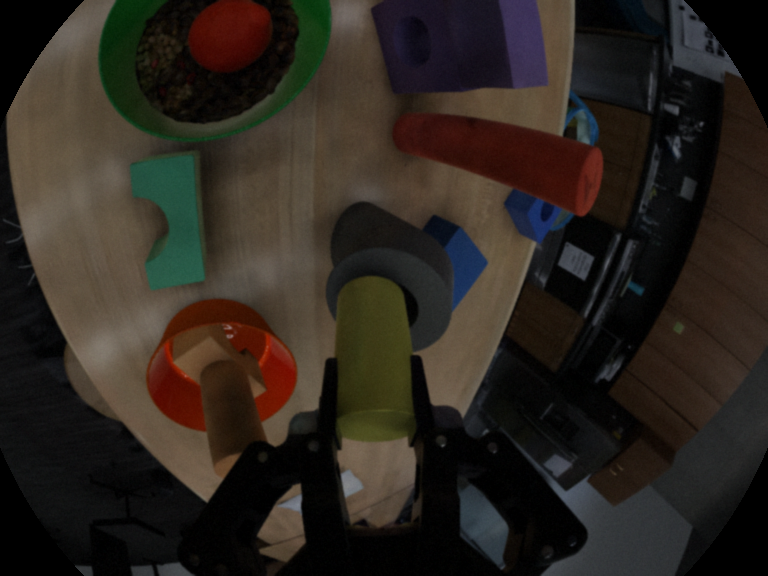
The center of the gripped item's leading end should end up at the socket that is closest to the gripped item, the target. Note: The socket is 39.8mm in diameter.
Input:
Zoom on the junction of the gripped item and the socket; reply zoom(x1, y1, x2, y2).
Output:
zoom(220, 180, 550, 510)
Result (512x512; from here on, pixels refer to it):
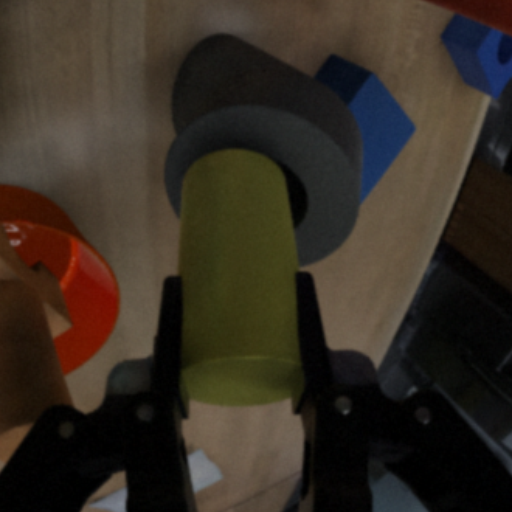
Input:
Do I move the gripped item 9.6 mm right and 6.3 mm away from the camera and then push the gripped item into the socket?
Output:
No. Swing the gripped item's back end 19 degrees left and 4 degrees toward the camera, pivoting on its leading end. Then make that move, and push it straight in.
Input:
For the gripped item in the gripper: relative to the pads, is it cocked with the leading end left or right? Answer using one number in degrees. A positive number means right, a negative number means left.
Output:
0
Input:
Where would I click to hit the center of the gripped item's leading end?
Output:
(234, 188)
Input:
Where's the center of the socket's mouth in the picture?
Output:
(257, 198)
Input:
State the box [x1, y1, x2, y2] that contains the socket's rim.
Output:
[209, 154, 308, 237]
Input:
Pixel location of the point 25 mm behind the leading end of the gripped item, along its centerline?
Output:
(236, 242)
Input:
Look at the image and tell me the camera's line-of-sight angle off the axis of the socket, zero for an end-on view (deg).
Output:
39
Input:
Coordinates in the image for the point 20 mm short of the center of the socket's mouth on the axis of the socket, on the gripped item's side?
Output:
(244, 231)
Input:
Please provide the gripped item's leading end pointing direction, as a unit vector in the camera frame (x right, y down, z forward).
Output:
[-0.06, -0.68, 0.73]
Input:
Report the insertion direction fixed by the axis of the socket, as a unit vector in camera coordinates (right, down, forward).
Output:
[0.23, -0.53, 0.82]
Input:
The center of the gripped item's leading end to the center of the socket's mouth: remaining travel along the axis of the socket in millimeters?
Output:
7.7 mm
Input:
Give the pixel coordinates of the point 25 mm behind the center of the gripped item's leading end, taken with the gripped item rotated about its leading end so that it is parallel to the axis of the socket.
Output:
(213, 231)
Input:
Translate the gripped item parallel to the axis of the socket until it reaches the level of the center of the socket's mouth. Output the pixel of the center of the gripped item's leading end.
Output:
(239, 176)
